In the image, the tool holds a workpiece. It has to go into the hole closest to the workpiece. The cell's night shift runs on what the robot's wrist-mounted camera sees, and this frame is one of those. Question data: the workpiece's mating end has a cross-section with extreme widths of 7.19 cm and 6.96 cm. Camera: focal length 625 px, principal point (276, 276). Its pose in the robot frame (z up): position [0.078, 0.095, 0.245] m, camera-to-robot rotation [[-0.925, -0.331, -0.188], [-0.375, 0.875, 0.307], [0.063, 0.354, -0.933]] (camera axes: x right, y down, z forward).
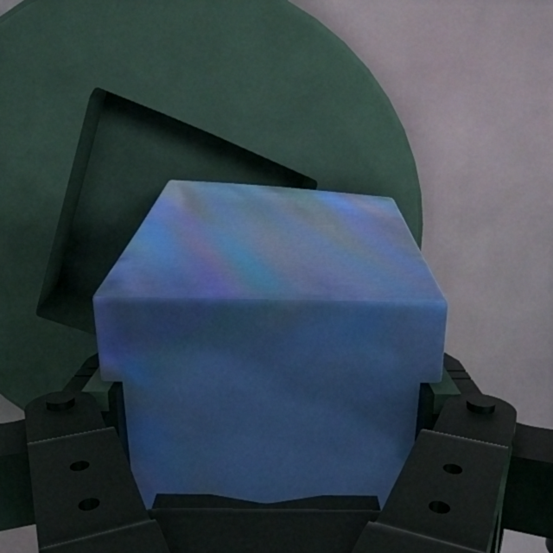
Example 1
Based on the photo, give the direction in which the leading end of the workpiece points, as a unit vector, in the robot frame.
[-0.06, -0.03, -1.00]
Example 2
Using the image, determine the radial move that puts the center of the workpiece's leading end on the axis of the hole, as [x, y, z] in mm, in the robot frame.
[36.1, -2.2, 0.0]
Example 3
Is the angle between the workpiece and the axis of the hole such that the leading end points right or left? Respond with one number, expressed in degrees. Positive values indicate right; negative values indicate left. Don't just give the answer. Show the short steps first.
Leading end at (278, 296)
50 mm back along its center line: (277, 377)
If it were straight, that would be at (291, 375)
The difference has a component of 14.0 px left
At about 4.1 px/mm, that's 14.0 / 4.1 = 3.4 mm
Its rear end leans asin(3.4 / 50) = 4° that way, so its leading end points right
Final answer: 4
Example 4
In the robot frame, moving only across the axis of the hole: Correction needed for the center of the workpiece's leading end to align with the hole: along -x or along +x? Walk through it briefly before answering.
Move right ≈ -33.5 mm, along [-0.95, -0.32, 0.00]
Move farther from the camera ≈ -13.6 mm, along [-0.32, 0.95, 0.00]
x: -33.5 × -0.95 + -13.6 × -0.32 = 36.2 mm
Final answer: +x
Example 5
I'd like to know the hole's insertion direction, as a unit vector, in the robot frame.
[0.00, 0.00, -1.00]
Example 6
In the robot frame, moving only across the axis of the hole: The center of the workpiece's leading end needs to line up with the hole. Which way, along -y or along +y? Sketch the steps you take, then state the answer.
Move right ≈ -33.5 mm, along [-0.95, -0.32, 0.00]
Move farther from the camera ≈ -13.6 mm, along [-0.32, 0.95, 0.00]
y: -33.5 × -0.32 + -13.6 × 0.95 = -2.2 mm
Final answer: -y
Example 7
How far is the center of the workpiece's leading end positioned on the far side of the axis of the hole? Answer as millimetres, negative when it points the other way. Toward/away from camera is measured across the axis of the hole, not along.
13.6
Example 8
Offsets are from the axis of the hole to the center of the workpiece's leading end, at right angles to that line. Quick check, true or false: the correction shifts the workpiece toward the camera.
True
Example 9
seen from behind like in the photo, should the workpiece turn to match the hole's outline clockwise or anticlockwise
clockwise
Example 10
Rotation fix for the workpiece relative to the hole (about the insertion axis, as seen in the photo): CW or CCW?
CW
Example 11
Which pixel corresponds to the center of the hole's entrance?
(173, 247)
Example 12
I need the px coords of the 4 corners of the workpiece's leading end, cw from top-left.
(168, 179), (400, 191), (374, 399), (170, 389)
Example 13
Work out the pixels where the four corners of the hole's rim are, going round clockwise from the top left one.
(94, 85), (327, 178), (239, 381), (27, 313)
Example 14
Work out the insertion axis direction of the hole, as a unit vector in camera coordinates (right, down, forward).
[-0.06, -0.35, 0.93]
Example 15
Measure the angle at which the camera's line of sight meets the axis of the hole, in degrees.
19 degrees
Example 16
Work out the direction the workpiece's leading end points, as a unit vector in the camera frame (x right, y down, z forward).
[0.01, -0.36, 0.93]
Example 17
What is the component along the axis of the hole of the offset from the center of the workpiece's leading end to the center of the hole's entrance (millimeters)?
4.6 mm
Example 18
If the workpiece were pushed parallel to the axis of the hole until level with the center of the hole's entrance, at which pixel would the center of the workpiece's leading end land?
(277, 291)
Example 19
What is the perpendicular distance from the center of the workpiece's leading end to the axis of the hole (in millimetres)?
36.2 mm
